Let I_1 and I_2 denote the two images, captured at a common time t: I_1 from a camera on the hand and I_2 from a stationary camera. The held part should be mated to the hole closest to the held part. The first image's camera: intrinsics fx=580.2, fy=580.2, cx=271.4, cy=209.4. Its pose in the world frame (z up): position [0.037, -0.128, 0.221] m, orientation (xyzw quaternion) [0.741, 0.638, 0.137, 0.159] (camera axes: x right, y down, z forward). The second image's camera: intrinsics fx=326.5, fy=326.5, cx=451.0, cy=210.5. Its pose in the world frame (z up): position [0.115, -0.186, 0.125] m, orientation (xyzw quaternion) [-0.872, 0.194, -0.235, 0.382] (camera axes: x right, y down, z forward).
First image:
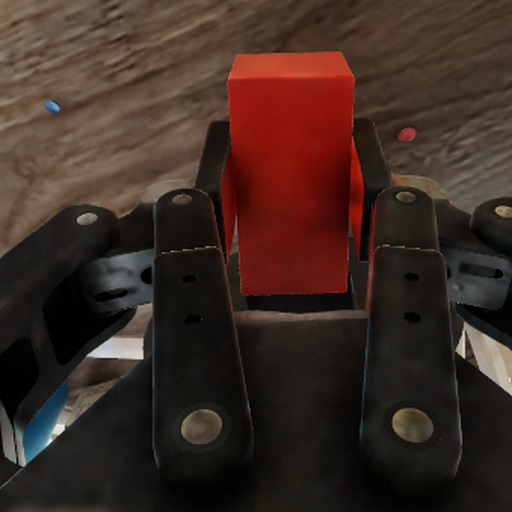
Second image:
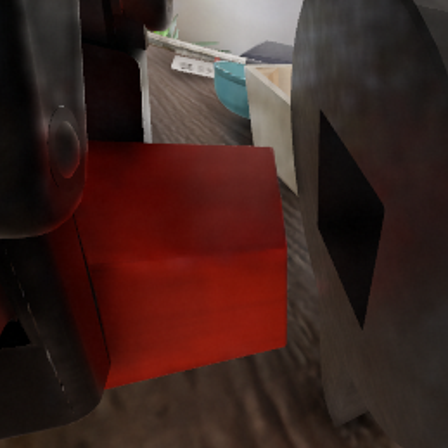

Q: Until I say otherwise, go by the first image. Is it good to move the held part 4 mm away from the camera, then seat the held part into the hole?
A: Not yet. That move goes the wrong way. Swing the held part's tail end 7° left and 2° away from the camera, pivoting on its leading end. Move the held part 4 mm toward the camera. Then guide it straight in.
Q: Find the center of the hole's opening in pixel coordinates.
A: (298, 308)
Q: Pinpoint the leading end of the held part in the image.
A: (292, 267)
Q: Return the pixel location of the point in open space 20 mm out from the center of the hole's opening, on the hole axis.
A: (289, 249)
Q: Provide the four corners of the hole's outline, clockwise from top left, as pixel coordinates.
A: (243, 284), (350, 270), (366, 337), (238, 353)
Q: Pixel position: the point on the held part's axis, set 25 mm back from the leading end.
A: (291, 190)
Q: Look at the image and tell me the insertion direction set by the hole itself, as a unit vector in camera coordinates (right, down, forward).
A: [0.15, 0.90, 0.41]
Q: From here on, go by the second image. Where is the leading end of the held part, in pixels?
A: (281, 245)
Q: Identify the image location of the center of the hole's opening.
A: (341, 219)
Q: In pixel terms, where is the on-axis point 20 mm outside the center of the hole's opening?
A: (230, 239)
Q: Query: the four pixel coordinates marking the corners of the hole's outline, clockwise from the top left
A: (319, 105), (385, 208), (362, 332), (317, 226)
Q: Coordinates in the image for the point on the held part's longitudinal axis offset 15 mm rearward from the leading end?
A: (186, 254)
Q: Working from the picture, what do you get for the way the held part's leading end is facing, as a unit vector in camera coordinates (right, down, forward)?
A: [0.86, -0.06, 0.51]
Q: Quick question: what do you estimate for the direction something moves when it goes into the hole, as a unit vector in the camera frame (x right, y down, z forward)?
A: [0.81, -0.16, 0.56]
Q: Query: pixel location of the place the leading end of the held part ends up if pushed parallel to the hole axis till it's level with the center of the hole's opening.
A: (340, 233)
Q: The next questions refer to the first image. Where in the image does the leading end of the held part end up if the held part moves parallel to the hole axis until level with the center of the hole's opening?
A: (298, 301)
